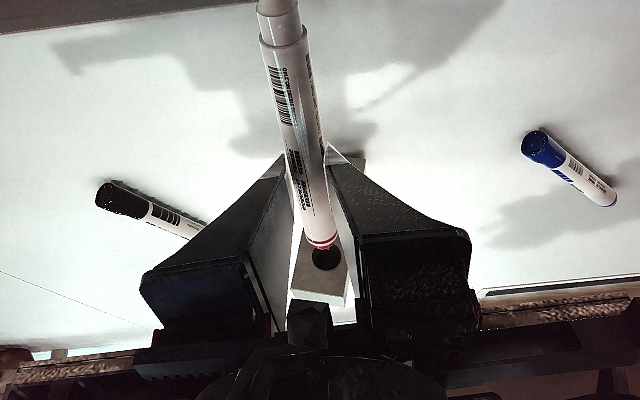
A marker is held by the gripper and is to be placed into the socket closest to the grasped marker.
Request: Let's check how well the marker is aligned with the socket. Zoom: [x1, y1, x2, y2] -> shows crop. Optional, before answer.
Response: [240, 150, 400, 310]
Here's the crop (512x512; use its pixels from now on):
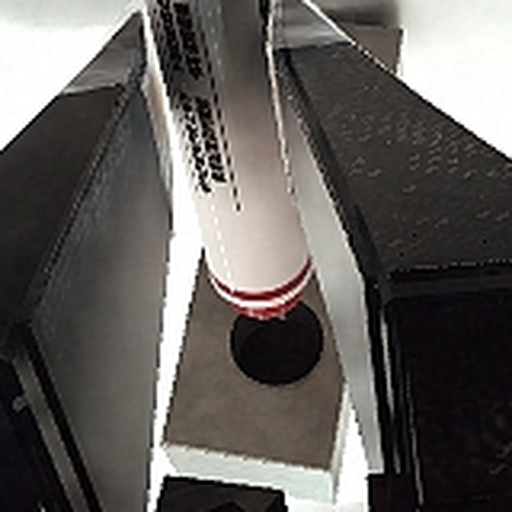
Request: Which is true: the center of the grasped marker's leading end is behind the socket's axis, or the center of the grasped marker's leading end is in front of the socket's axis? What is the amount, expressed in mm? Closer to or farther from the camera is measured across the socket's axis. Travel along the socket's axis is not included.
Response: in front, 2.6 mm
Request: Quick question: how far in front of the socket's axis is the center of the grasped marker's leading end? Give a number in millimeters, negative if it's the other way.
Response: 2.6
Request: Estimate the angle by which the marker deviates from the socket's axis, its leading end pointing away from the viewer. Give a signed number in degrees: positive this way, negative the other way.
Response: -13.4
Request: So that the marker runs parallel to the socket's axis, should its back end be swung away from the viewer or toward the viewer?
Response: toward
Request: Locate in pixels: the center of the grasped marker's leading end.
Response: (265, 286)
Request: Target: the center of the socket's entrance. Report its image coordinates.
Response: (276, 339)
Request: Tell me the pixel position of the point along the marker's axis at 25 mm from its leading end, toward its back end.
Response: (245, 188)
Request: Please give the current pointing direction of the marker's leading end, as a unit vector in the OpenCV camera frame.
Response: [0.11, 0.61, 0.79]
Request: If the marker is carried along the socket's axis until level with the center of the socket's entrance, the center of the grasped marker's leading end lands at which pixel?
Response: (280, 354)
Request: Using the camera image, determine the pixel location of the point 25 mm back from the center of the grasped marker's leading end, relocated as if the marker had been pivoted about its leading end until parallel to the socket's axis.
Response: (250, 225)
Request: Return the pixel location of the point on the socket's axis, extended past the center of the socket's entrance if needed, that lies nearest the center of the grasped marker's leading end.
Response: (260, 271)
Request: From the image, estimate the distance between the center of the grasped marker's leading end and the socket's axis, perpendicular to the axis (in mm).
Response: 2.6 mm
